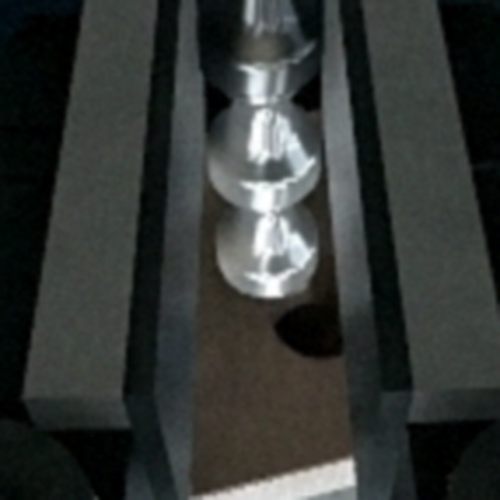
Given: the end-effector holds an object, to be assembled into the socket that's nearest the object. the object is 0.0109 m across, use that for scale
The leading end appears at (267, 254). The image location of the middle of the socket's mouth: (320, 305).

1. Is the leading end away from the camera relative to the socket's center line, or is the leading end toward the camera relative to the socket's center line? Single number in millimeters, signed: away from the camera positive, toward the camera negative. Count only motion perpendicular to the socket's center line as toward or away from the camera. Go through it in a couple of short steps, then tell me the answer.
Leading end at (267, 254), socket at (320, 305)
Gap along the axis ≈ 21.4 mm
Pushed straight in, it lands at (268, 306)
Its miss has a component of 5.7 px toward the camera
Scale that way ≈ 7.7 px/mm
Offset = 5.7 / 7.7 = 0.7 mm
So: -0.7
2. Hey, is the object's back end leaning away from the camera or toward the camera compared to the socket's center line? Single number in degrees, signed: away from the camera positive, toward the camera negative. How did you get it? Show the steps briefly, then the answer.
If it were straight, the object would be seen about 18° from end-on
It's seen about 32° from end-on
Its back end leans 32 - 18 = 14° away from the camera, so its leading end points toward the camera
So: +14
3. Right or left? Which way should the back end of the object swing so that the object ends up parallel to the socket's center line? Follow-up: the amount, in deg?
Right, 2°
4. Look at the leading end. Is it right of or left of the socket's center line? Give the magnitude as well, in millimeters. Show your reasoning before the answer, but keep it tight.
Leading end at (267, 254), socket at (320, 305)
Gap along the axis ≈ 21.4 mm
Pushed straight in, it lands at (268, 306)
Its miss has a component of 51.4 px left
Scale that way ≈ 7.79 px/mm
Offset = 51.4 / 7.79 = 6.6 mm
So: Left, 6.6 mm
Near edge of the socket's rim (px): (317, 358)
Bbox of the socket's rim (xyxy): [267, 253, 372, 358]
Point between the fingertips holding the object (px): (262, 85)
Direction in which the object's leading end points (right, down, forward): [0.03, 0.67, 0.75]
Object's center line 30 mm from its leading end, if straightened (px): (266, 143)
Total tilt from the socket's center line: 14°
